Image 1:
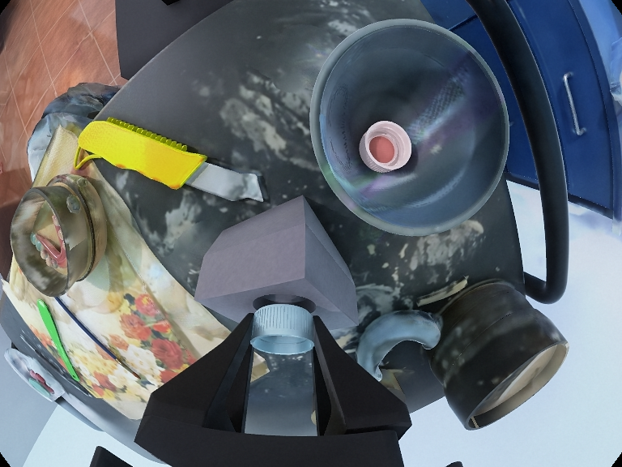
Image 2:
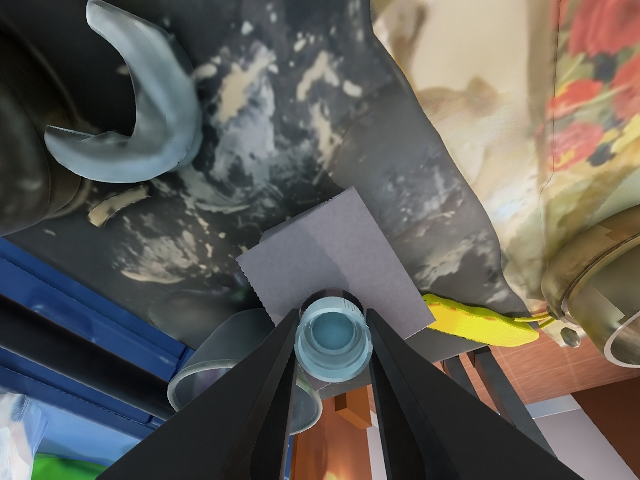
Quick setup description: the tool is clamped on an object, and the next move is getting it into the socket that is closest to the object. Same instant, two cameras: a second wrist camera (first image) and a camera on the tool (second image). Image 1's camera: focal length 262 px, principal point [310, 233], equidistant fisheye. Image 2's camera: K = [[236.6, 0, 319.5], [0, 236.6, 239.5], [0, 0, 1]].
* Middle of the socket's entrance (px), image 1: [284, 307]
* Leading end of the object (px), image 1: [283, 316]
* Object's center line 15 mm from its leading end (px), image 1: [282, 343]
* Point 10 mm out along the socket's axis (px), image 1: [283, 324]
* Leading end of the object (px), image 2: [332, 327]
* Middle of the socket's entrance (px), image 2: [332, 322]
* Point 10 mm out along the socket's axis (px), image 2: [332, 330]
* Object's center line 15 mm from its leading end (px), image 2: [333, 344]
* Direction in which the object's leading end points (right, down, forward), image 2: [0.05, -0.10, 0.99]
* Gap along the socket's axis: 5 mm
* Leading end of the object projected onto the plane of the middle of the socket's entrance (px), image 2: [332, 322]
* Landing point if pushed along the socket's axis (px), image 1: [283, 306]
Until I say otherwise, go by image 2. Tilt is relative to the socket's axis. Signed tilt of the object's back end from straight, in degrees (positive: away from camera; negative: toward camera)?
+6°
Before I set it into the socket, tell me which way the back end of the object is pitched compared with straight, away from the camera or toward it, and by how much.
Away from the camera by 6°
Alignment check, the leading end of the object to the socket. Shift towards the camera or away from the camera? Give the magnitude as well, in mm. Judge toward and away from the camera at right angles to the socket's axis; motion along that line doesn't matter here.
0 mm
